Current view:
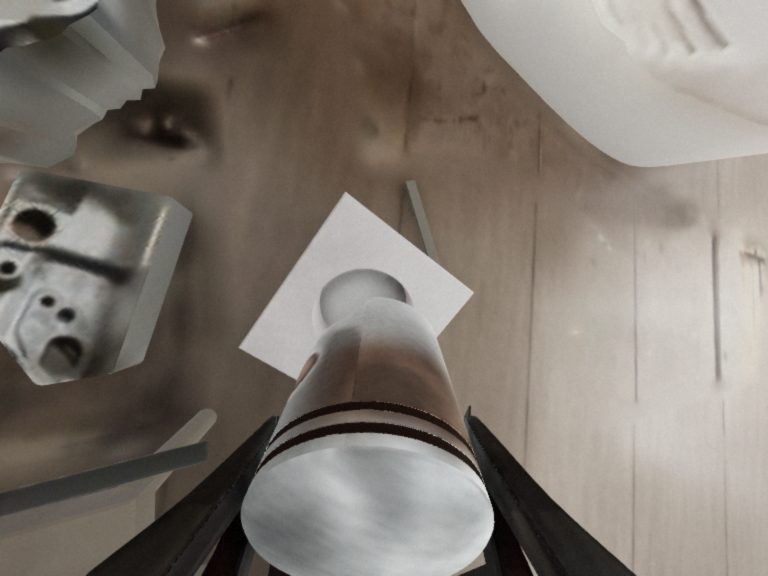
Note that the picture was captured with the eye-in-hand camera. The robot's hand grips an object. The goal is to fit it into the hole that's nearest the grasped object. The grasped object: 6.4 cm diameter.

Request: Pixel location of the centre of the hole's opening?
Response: [364, 319]

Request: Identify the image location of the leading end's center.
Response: [376, 351]

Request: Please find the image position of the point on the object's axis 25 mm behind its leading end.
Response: [375, 387]

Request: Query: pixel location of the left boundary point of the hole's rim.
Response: [312, 323]

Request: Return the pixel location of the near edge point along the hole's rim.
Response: [359, 268]

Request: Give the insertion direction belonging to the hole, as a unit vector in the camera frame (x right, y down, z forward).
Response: [-0.09, -0.25, 0.96]

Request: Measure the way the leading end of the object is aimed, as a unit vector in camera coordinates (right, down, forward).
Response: [0.01, -0.38, 0.92]

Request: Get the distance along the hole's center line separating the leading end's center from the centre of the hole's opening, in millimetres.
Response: 37.3

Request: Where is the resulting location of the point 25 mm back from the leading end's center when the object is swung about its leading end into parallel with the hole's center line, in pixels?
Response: [380, 380]

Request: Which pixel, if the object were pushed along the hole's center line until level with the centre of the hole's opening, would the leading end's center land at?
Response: [373, 324]

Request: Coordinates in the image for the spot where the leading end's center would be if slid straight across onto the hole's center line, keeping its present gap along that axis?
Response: [365, 345]

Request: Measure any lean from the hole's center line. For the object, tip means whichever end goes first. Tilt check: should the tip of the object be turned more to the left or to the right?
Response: left

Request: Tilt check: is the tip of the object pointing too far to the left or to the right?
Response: right

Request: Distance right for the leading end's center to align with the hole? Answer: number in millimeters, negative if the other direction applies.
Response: -5.9

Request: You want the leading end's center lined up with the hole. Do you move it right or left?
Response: left

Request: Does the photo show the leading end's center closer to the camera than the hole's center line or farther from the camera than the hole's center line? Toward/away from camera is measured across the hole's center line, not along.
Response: farther

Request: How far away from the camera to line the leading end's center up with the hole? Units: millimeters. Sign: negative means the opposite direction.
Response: -4.5

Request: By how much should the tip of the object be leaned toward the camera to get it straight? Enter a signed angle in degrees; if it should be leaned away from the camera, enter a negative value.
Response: -8°

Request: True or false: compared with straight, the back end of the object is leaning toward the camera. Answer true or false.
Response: false

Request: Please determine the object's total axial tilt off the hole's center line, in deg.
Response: 10
